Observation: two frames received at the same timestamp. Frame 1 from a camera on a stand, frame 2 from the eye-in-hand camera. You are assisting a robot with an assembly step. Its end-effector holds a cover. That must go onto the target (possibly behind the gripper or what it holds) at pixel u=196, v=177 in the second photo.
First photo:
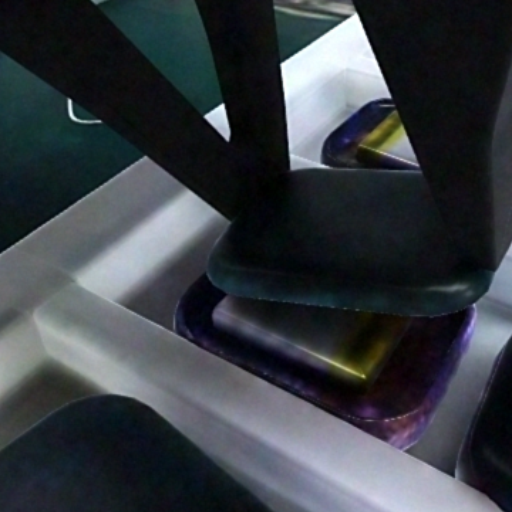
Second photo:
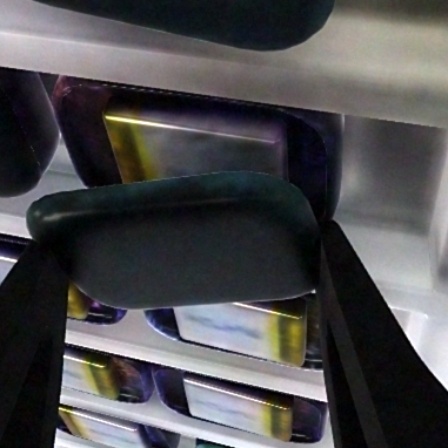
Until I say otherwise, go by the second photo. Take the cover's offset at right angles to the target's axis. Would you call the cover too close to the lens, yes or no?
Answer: No
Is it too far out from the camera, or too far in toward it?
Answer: Too far out from the camera, 8.5 mm.
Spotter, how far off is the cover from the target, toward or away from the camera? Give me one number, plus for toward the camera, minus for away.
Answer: -8.5 mm
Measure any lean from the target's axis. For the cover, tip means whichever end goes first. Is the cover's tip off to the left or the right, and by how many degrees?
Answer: The left, 10°
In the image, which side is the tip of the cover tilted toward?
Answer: Left
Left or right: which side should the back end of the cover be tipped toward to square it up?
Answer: Left
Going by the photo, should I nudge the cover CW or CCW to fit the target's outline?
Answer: Nudge it 12° CW.
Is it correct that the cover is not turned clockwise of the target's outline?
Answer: Yes
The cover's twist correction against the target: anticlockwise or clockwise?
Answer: The twist correction is clockwise.
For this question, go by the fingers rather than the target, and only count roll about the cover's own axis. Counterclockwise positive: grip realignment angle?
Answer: -15°
